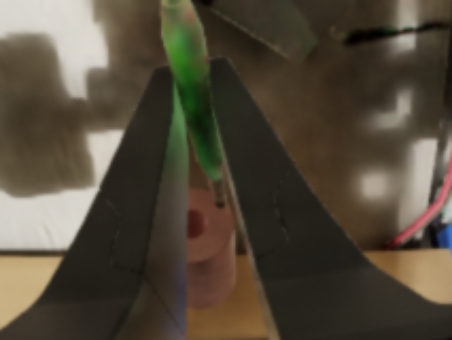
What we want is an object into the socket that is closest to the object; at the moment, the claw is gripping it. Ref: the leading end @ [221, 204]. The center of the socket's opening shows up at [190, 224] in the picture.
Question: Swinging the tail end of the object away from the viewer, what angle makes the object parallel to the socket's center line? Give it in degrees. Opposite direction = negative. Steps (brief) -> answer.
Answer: Leading end at [221, 204]
50 mm back along its center line: [192, 76]
If it were straight, that would be at [211, 76]
The difference has a component of 3.2 px away from the viewer
At about 3.48 px/mm, that's 3.2 / 3.48 = 0.9 mm
Its tail end leans asin(0.9 / 50) = 1° that way, so its leading end points toward the viewer
Answer: -1
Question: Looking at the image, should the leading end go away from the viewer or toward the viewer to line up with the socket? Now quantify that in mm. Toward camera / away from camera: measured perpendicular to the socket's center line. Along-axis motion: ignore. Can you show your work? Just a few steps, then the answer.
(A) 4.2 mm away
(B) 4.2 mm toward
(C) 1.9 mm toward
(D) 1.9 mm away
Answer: Leading end at [221, 204], socket at [190, 224]
Gap along the axis ≈ 16.0 mm
Pushed straight in, it lands at [223, 231]
Its miss has a component of 12.1 px toward the viewer
Scale that way ≈ 2.91 px/mm
Offset = 12.1 / 2.91 = 4.2 mm
Answer: A
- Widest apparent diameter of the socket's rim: 34 px
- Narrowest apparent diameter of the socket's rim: 29 px
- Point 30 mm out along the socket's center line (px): [180, 167]
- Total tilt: 5 degrees
